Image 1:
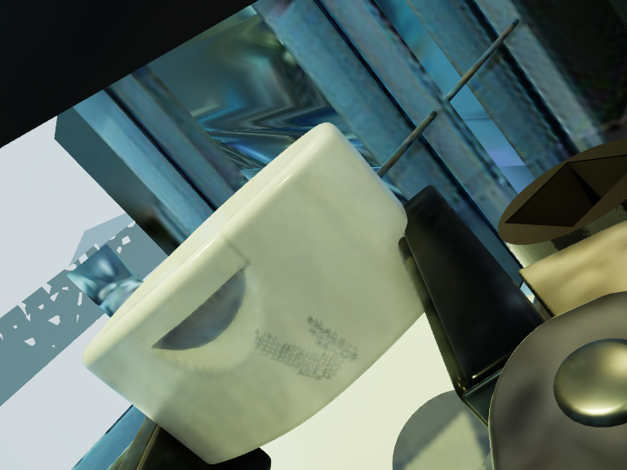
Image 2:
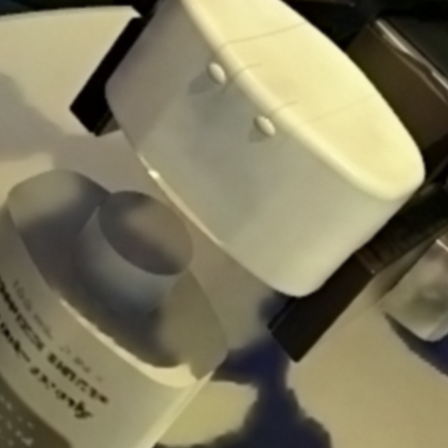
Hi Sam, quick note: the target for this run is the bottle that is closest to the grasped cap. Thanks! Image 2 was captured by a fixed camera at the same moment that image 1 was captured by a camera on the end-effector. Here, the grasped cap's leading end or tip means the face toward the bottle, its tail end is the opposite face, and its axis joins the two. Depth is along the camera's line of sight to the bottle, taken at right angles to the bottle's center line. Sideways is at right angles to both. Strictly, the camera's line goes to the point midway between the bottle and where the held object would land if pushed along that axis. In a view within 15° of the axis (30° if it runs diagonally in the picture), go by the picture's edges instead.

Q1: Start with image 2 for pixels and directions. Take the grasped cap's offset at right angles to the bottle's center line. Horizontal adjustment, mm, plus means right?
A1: -5 mm
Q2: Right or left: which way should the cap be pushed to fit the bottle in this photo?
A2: It should be pushed to the left.
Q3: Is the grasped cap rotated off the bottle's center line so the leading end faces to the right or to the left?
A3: Left
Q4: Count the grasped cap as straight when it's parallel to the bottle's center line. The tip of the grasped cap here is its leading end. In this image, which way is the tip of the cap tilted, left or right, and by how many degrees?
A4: Left, 2 degrees
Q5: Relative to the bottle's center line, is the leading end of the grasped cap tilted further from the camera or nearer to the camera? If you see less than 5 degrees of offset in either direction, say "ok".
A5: ok
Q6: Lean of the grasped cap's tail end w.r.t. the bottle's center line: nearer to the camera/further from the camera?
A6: Further
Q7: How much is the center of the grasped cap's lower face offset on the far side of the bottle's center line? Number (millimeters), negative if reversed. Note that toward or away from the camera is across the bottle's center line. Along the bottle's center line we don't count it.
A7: -5
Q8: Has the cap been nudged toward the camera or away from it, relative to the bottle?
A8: Toward it
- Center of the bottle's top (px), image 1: x=440, y=437
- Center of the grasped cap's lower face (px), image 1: x=315, y=345
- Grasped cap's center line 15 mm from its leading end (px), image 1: x=243, y=276
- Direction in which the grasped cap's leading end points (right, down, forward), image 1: [0.67, 0.70, 0.24]
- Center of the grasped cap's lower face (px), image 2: x=221, y=175
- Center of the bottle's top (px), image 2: x=146, y=231
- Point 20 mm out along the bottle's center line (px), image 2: x=203, y=150
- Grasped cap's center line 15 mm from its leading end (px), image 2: x=274, y=108
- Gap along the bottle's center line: 22 mm
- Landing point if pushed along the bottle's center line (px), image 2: x=157, y=263
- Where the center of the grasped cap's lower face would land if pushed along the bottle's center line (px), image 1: x=405, y=441
